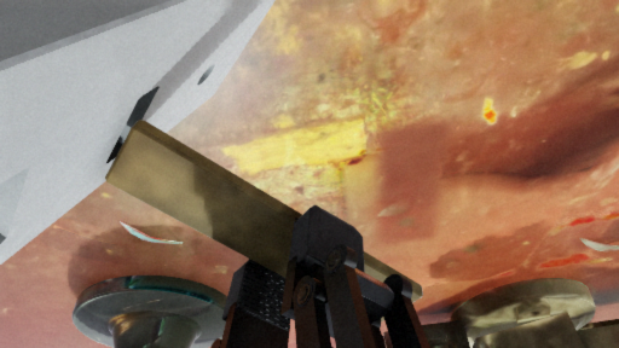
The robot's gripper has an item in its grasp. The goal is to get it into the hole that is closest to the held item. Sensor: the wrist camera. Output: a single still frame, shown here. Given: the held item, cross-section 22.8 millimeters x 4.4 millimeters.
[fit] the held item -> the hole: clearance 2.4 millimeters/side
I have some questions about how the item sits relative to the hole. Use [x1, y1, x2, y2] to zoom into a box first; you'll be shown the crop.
[30, 8, 370, 348]
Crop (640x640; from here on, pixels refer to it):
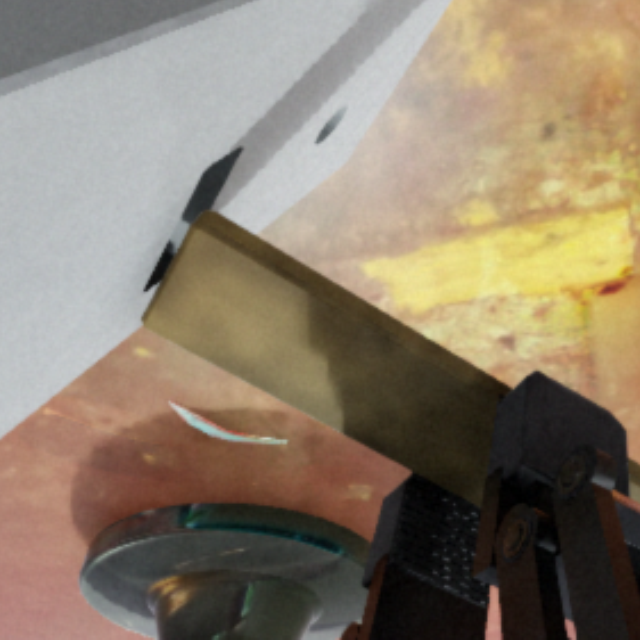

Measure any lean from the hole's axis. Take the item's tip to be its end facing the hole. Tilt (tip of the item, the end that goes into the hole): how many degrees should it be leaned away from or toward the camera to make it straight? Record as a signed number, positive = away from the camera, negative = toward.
8°

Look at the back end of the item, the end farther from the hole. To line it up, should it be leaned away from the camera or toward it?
Toward it

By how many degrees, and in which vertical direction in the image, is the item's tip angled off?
8° down

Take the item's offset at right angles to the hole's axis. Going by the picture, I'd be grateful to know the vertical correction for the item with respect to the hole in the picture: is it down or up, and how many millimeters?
Up, 6.6 mm

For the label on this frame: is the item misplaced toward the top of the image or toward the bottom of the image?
Bottom

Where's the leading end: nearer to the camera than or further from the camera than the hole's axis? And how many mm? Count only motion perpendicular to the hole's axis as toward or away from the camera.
Nearer, 3.4 mm
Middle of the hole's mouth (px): (191,222)
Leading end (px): (169,267)
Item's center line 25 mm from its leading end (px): (331,357)
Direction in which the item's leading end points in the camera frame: [-0.81, -0.51, -0.30]
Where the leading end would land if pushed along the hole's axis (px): (153,254)
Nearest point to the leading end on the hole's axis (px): (206,234)
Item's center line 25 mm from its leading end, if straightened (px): (316,380)
